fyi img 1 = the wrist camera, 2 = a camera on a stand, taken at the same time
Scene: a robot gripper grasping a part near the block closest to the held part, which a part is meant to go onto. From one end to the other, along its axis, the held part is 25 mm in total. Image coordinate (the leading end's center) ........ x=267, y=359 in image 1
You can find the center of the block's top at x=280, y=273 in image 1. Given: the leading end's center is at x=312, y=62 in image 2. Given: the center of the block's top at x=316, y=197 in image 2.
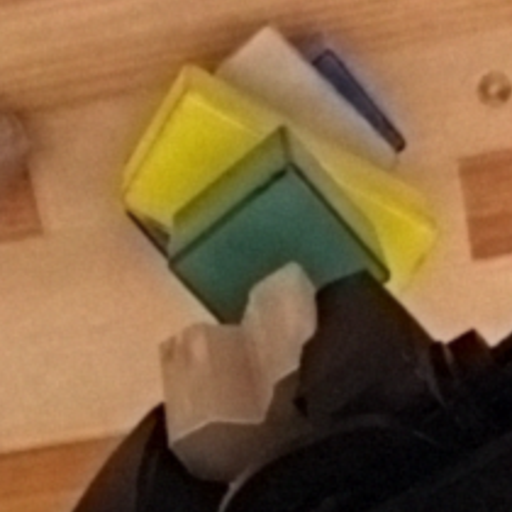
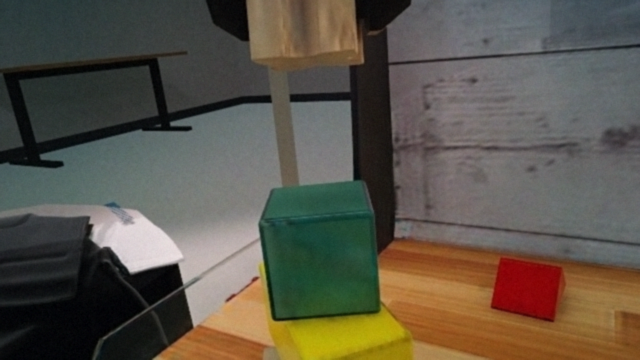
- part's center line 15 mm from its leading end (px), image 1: x=281, y=416
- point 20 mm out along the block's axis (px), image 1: x=285, y=316
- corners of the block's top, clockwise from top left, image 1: x=163, y=266, x=291, y=161, x=395, y=278, x=269, y=378
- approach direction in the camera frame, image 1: [0.00, -0.24, 0.97]
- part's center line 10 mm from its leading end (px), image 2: x=309, y=21
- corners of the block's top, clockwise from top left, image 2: x=270, y=187, x=365, y=178, x=374, y=211, x=256, y=221
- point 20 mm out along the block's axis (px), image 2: x=308, y=127
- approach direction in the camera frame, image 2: [0.10, 0.95, 0.28]
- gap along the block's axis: 37 mm
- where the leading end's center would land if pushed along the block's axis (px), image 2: x=326, y=199
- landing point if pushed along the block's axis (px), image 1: x=260, y=273
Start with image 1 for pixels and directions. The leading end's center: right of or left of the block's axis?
left
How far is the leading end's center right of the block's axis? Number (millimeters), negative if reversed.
-3
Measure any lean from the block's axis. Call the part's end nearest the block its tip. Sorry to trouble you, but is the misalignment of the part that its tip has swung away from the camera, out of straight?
No
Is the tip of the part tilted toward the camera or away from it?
toward
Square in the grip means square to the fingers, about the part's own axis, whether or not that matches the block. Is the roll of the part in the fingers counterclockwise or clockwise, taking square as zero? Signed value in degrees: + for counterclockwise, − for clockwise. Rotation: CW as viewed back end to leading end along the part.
-8
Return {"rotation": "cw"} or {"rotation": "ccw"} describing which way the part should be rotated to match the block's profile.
{"rotation": "ccw"}
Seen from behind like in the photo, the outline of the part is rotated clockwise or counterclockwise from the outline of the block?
clockwise
